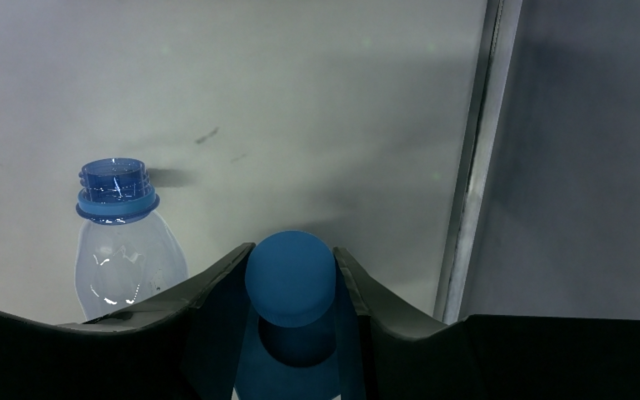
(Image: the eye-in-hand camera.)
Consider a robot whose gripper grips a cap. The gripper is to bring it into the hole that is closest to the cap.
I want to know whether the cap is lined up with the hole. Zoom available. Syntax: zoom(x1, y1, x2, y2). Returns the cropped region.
zoom(130, 180, 350, 400)
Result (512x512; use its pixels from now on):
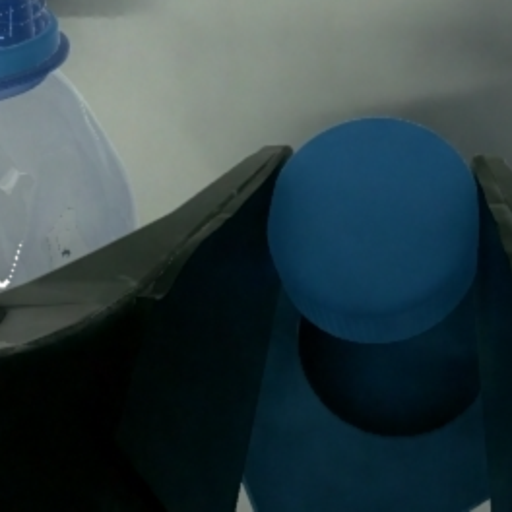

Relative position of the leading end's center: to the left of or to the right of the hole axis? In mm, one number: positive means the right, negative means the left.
-6.4

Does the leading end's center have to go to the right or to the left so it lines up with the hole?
right

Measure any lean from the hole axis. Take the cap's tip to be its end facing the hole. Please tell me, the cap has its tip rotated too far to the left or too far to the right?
Too far to the right.

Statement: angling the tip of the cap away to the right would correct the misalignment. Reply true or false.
false

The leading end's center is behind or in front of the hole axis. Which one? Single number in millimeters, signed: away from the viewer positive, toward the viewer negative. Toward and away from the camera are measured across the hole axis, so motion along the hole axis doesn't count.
5.4
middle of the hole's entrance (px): [398, 327]
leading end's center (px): [379, 239]
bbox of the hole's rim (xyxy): [297, 231, 497, 436]
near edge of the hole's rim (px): [376, 434]
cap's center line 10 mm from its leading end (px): [374, 213]
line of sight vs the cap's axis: 23 degrees
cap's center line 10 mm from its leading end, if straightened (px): [383, 216]
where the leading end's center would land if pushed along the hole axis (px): [371, 291]
